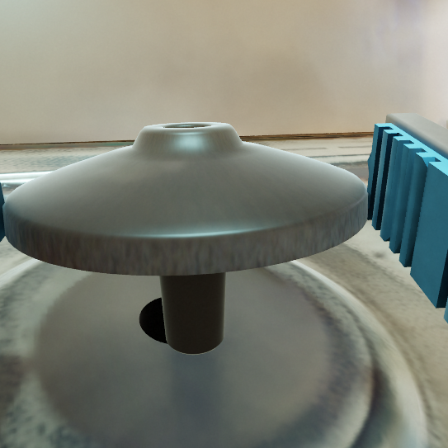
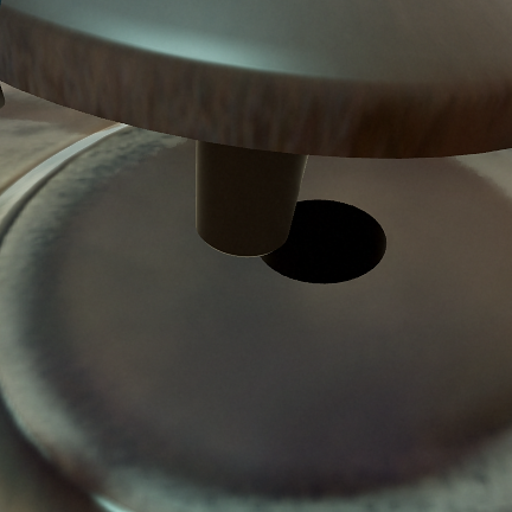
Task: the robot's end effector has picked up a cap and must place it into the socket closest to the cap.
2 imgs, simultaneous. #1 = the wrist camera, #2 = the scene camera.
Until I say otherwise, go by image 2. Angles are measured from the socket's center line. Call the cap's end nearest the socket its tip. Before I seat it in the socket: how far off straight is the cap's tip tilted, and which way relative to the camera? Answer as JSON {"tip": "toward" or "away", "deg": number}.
{"tip": "toward", "deg": 5}
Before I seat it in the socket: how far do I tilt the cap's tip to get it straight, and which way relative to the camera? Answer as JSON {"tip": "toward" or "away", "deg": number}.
{"tip": "away", "deg": 5}
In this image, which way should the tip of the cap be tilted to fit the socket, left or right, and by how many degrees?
Right, 8 degrees
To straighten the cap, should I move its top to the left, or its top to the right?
Top to the left
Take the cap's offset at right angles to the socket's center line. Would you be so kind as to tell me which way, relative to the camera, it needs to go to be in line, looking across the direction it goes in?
Away from the camera
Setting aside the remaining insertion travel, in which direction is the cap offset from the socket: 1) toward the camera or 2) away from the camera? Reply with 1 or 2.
1
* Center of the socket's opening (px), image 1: (177, 318)
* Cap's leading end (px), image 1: (195, 338)
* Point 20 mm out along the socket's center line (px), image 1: (182, 253)
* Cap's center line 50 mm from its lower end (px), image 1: (187, 141)
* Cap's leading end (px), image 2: (241, 232)
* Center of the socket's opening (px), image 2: (320, 238)
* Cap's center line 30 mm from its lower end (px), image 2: (265, 42)
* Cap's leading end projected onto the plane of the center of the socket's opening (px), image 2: (242, 247)
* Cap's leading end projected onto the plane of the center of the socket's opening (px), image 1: (194, 349)
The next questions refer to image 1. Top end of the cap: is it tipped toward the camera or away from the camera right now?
away
